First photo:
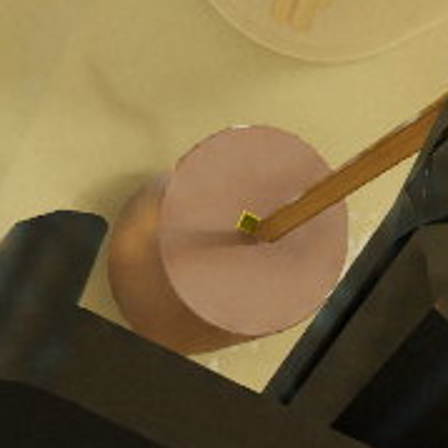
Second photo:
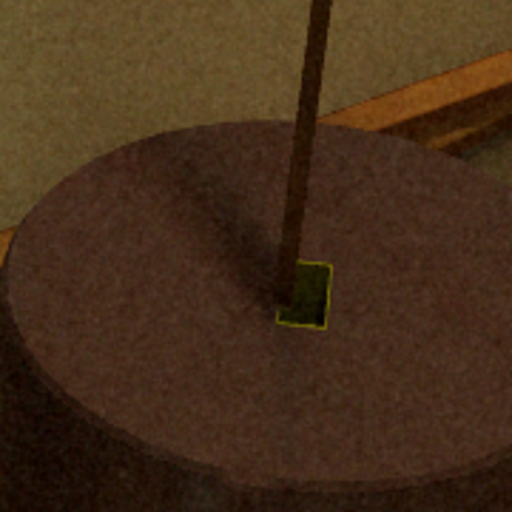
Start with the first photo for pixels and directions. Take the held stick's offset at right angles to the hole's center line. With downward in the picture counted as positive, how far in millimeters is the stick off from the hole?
+1.9 mm

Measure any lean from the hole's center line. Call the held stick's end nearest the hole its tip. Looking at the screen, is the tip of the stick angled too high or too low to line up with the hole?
Too low

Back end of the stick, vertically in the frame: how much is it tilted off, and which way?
2°, up

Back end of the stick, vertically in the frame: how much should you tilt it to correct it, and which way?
2°, down
